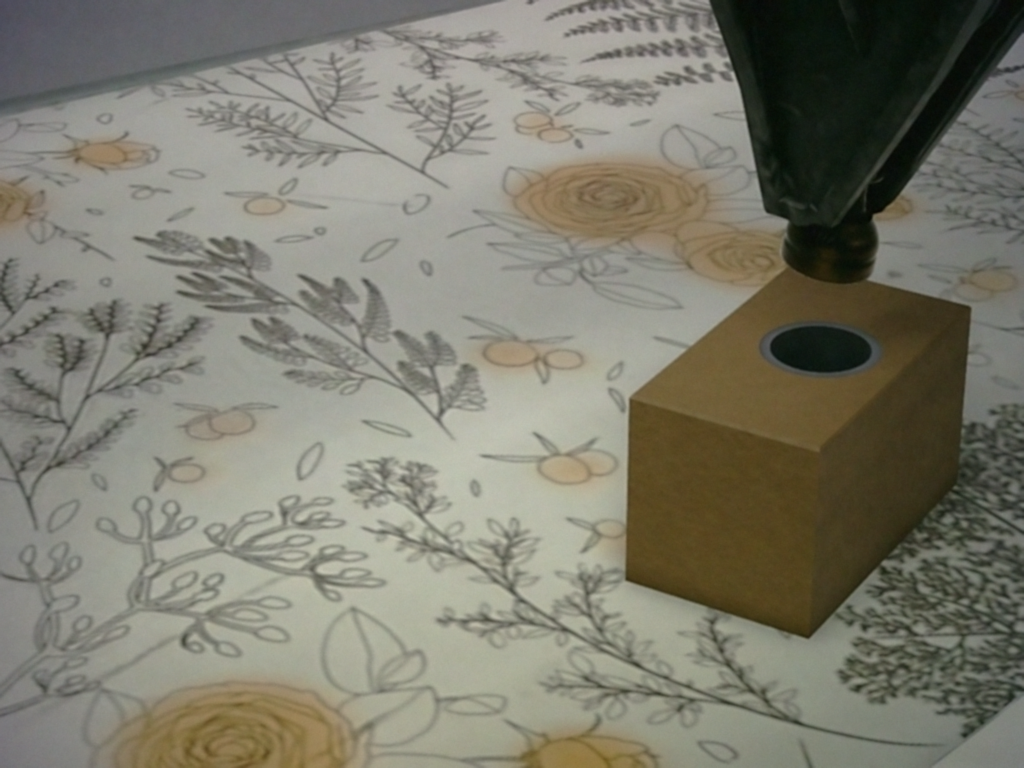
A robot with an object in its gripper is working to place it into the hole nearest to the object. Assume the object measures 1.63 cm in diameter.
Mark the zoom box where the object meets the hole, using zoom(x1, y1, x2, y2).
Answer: zoom(680, 190, 890, 400)
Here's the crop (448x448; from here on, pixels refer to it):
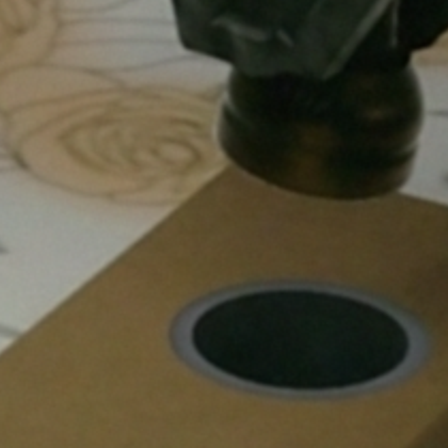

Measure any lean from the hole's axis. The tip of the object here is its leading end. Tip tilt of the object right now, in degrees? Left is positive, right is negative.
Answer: +9°

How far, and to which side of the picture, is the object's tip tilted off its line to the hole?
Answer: 9° to the left

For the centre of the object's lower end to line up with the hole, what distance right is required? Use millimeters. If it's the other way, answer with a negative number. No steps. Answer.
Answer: -0.2

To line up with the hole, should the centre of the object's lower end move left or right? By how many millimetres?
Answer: 0.2 mm left

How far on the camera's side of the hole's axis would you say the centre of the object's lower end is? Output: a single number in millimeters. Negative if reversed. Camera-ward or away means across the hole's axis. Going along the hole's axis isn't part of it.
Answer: -0.1
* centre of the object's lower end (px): (312,153)
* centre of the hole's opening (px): (300,339)
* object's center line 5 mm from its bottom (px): (326,98)
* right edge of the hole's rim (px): (409,345)
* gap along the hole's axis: 16.6 mm
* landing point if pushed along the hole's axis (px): (302,338)
